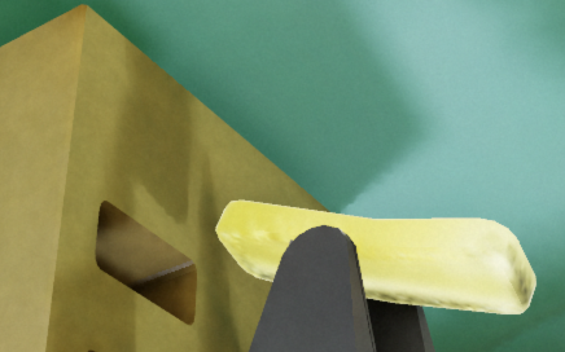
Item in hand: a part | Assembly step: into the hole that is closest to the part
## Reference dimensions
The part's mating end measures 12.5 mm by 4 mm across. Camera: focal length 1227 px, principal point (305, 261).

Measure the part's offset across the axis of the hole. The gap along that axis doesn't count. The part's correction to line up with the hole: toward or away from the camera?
Toward
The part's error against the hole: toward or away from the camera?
Away
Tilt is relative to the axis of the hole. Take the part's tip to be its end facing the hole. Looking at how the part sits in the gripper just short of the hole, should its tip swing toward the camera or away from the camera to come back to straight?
Its tip should swing 9° toward the camera.
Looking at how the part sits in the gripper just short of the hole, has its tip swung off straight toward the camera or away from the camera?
Its tip has swung 9° away from the camera.
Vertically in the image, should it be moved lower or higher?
Higher
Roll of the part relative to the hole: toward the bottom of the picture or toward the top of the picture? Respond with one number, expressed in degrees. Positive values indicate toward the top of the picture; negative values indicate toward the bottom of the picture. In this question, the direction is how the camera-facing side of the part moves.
6
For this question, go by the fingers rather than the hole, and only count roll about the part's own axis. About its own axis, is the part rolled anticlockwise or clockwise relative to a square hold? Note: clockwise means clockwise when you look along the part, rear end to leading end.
clockwise
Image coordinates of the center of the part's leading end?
(233, 239)
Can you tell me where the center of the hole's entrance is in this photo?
(148, 264)
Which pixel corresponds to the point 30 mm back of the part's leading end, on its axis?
(476, 269)
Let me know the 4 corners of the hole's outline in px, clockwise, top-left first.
(100, 196), (197, 263), (194, 329), (93, 265)
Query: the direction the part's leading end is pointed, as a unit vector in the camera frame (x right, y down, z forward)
[-0.83, -0.11, 0.54]
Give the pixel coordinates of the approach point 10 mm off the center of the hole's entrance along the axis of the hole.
(218, 238)
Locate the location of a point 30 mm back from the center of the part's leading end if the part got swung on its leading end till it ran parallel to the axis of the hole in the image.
(473, 149)
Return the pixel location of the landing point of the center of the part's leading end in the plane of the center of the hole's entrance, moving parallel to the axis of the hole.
(161, 266)
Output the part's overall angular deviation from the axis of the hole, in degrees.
24°
